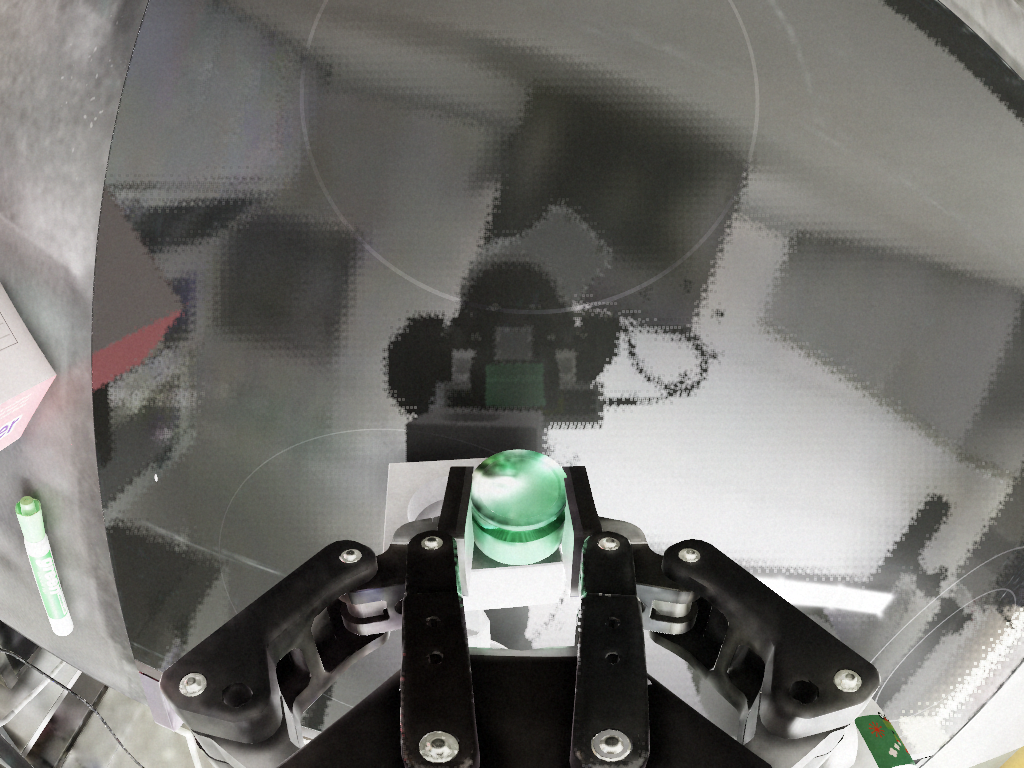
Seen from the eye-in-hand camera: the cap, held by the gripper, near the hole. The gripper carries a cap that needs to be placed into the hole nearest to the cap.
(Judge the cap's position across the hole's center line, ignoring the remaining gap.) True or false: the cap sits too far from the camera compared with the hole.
False

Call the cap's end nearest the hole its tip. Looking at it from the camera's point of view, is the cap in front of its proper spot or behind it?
front

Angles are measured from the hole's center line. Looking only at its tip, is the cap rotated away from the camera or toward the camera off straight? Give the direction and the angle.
Away from the camera, 3.1°

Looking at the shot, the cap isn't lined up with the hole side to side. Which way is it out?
Right

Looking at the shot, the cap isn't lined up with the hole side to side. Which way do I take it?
Left
